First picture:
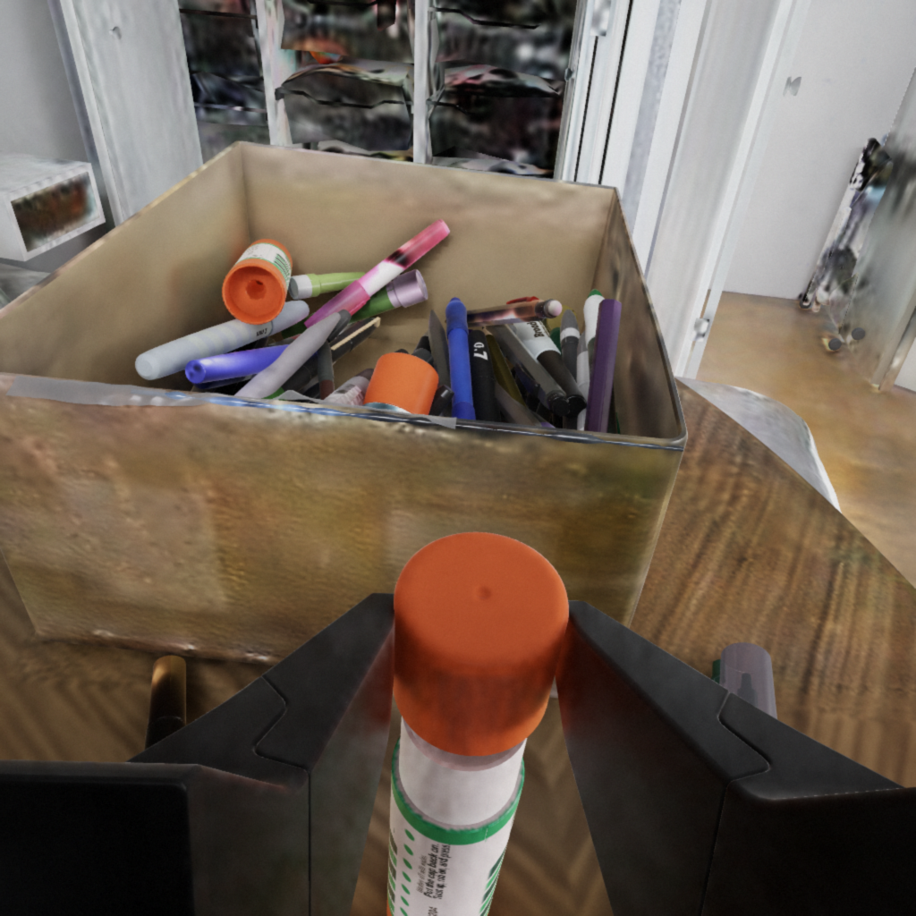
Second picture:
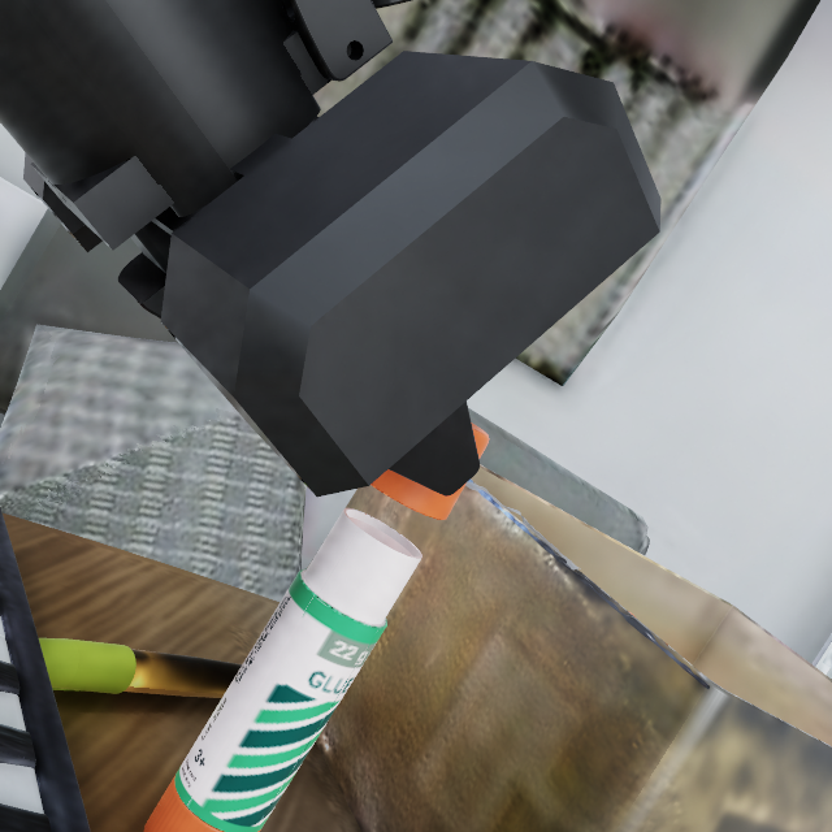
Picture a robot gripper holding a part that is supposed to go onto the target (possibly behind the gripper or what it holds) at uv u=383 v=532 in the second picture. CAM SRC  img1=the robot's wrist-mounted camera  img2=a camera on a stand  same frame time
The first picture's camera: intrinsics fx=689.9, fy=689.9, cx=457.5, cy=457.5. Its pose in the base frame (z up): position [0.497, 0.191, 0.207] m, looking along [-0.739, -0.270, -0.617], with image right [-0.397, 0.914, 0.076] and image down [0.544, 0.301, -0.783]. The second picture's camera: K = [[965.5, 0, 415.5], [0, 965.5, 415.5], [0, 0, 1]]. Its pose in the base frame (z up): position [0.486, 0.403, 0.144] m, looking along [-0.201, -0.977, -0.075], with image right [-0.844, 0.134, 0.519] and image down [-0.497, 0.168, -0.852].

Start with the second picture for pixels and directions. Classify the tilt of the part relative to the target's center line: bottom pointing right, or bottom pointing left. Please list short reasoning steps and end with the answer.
Bottom at [400, 493]
10 mm back along its center line: [420, 458]
If it were straight, that would be at [421, 459]
The difference has a component of 1.6 px left
At about 4.07 px/mm, that's 1.6 / 4.07 = 0.4 mm
Its rear end leans asin(0.4 / 10) = 2° that way, so its bottom points right
So: right
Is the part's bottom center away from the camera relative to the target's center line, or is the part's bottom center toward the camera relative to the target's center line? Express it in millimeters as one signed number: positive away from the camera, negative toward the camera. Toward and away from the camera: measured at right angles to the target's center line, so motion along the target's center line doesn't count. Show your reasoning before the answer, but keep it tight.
The second picture: bottom at [400, 493], target at [383, 532]
The first picture: bottom at [471, 680], target at [466, 708]
Let g be the gap along the axis, d the offset away from the second picture's camera, and s the offset to the right in the second picture
s ≈ -1.4 mm
In the second picture it looks 10.4 mm out along the axis: 0.98 g + 0.19 d = 10.4
In the first picture it looks 0.0 mm across the axis (right is positive): -0.88 d + 0.48 s = 0.0
Solving: g = 10.8 mm, d = -0.8 mm
So: -0.8
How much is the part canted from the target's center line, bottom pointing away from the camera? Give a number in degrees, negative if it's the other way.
0
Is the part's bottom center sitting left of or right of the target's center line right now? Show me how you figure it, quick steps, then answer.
Bottom at [400, 493], target at [383, 532]
Gap along the axis ≈ 10.7 mm
Pushed straight on, it lands at [378, 530]
Its miss has a component of 5.7 px left
Scale that way ≈ 4.03 px/mm
Offset = 5.7 / 4.03 = 1.4 mm
So: left
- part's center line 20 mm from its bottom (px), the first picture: [480, 605]
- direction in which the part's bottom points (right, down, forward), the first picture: [-0.06, 0.76, 0.64]
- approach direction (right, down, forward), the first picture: [-0.08, 0.78, 0.62]
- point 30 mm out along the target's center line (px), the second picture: [446, 430]
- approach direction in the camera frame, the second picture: [-0.52, 0.85, 0.08]
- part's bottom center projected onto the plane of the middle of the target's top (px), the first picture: [465, 716]
